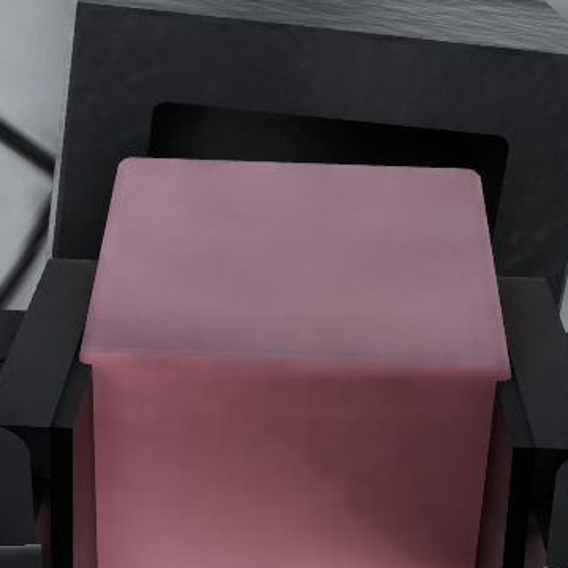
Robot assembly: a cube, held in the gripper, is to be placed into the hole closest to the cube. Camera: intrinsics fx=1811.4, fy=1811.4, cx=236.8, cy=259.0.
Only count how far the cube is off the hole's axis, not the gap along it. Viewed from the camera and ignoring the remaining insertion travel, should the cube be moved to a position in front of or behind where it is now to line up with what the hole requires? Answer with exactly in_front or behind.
behind
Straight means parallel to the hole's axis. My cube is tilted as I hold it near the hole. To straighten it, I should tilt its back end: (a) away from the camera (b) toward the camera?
b
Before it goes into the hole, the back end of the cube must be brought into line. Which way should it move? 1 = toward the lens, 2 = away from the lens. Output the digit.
1
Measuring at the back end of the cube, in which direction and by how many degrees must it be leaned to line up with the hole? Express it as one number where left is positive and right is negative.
-10°
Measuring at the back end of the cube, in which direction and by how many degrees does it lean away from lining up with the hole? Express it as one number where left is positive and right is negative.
+10°
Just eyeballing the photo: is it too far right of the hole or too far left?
It's too far left.
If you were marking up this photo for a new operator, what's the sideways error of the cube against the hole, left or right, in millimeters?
Left, 2.2 mm
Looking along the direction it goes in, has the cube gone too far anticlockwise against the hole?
Yes
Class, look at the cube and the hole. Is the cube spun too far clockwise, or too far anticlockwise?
anticlockwise
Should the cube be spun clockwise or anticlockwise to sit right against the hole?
clockwise
